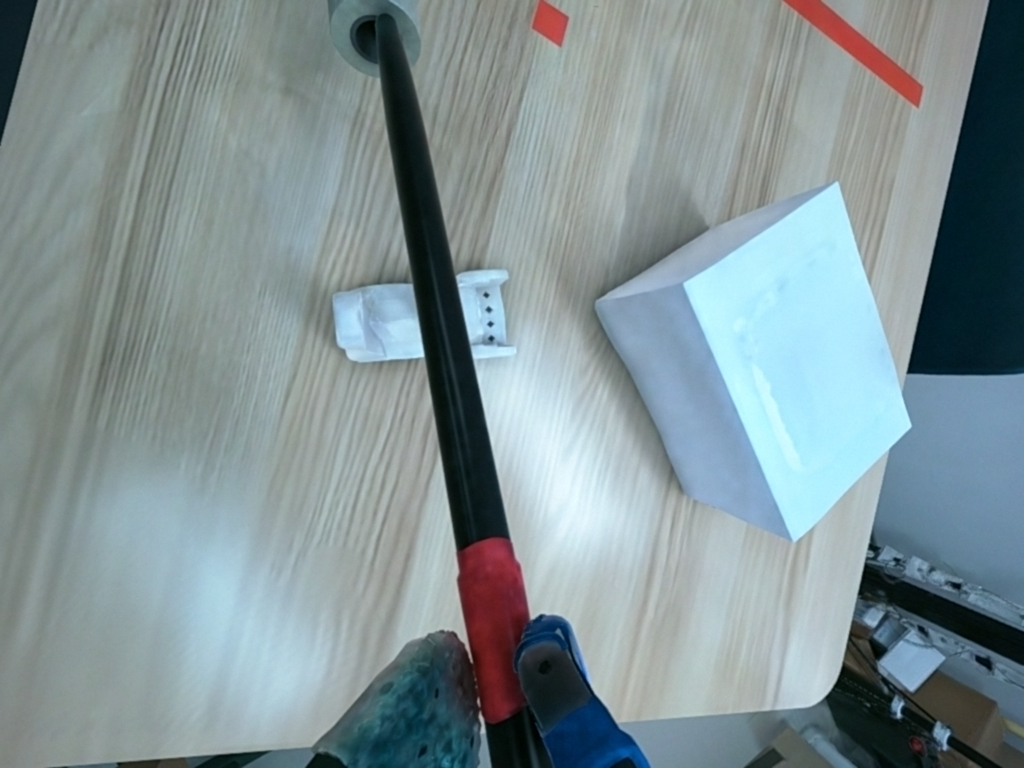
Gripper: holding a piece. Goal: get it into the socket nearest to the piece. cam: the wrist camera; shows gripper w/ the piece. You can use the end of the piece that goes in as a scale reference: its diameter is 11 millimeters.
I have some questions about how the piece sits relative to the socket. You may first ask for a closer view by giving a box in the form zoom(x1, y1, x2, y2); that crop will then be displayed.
zoom(310, 0, 480, 170)
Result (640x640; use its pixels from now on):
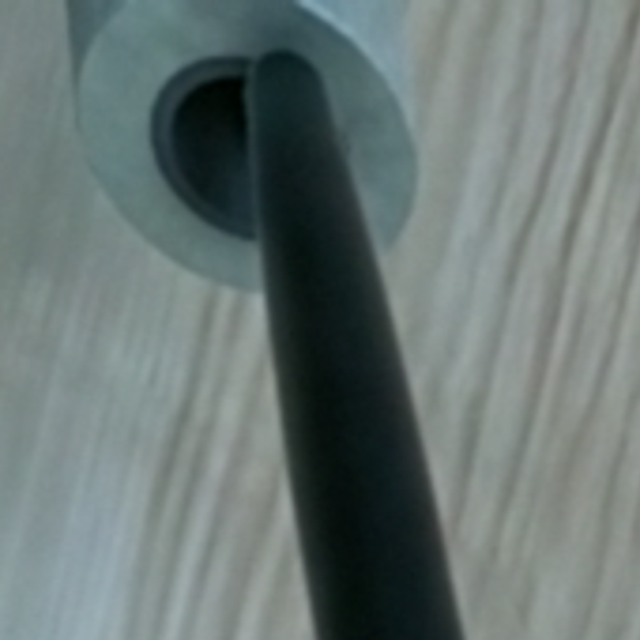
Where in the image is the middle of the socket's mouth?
(252, 155)
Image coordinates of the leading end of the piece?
(285, 81)
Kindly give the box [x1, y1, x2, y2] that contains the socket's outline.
[169, 76, 332, 226]
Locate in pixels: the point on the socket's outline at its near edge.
(244, 76)
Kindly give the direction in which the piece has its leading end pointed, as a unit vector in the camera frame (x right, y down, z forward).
[-0.22, -0.92, 0.31]
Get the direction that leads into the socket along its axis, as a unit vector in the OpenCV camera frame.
[-0.11, -0.99, 0.10]
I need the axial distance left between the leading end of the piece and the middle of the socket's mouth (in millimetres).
0.5
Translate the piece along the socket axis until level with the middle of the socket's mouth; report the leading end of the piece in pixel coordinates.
(285, 76)
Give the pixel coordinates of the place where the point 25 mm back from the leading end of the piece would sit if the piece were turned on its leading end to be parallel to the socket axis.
(308, 327)
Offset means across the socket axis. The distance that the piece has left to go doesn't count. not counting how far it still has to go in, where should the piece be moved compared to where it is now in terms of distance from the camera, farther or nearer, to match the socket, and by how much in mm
farther, 8.0 mm
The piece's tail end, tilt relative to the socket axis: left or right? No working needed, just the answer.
Right
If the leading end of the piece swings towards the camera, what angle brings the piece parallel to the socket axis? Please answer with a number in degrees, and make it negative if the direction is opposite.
13
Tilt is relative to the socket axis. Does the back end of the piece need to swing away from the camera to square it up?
Yes
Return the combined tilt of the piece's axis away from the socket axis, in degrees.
14
